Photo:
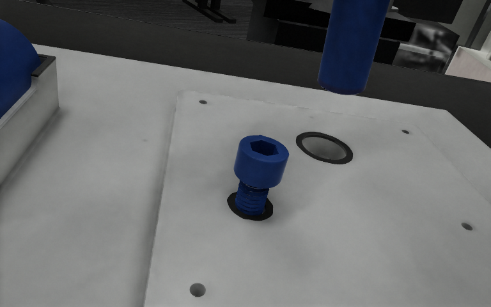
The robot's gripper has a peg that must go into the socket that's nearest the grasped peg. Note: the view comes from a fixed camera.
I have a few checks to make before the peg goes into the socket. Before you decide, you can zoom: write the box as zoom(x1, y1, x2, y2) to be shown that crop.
zoom(190, 0, 470, 280)
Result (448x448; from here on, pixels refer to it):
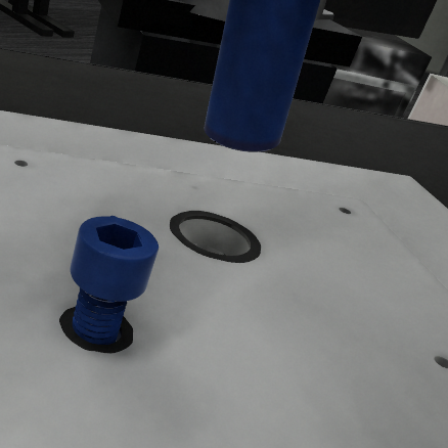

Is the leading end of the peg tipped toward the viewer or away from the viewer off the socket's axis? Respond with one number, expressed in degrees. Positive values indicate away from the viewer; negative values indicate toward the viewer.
6

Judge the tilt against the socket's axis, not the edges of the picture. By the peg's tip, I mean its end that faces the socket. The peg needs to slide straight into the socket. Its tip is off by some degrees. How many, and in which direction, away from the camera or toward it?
6 degrees, away from the camera.

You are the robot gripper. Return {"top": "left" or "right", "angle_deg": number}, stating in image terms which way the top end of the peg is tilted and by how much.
{"top": "left", "angle_deg": 5}

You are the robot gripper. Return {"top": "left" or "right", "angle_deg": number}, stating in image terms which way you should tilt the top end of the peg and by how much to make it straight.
{"top": "right", "angle_deg": 5}
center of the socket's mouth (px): (214, 234)
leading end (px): (241, 135)
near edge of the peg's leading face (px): (235, 151)
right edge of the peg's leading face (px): (279, 143)
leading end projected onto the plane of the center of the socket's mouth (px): (207, 232)
